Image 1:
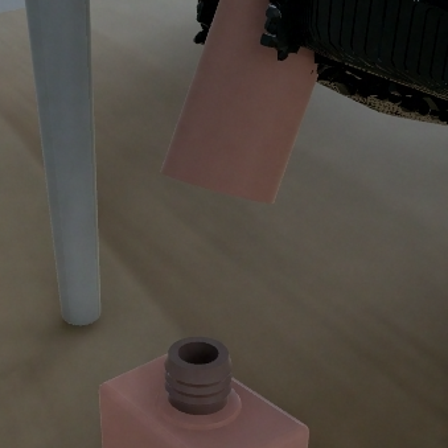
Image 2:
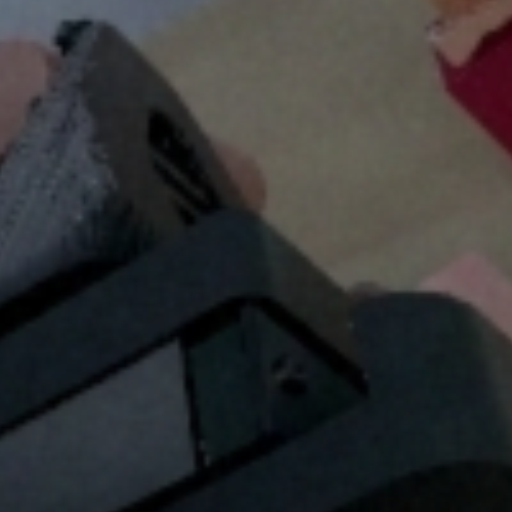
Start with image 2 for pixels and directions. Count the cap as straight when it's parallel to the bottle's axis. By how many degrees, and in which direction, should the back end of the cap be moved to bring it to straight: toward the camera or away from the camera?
25°, away from the camera
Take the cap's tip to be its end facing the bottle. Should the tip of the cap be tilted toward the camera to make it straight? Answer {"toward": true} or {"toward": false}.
{"toward": true}
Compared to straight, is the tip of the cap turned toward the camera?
No
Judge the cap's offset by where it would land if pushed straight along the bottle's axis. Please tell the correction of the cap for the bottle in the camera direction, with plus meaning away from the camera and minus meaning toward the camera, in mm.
+1.7 mm
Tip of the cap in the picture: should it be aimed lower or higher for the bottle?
lower
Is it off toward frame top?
No
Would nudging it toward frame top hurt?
No
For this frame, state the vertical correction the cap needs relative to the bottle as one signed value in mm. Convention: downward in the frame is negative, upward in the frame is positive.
+1.7 mm
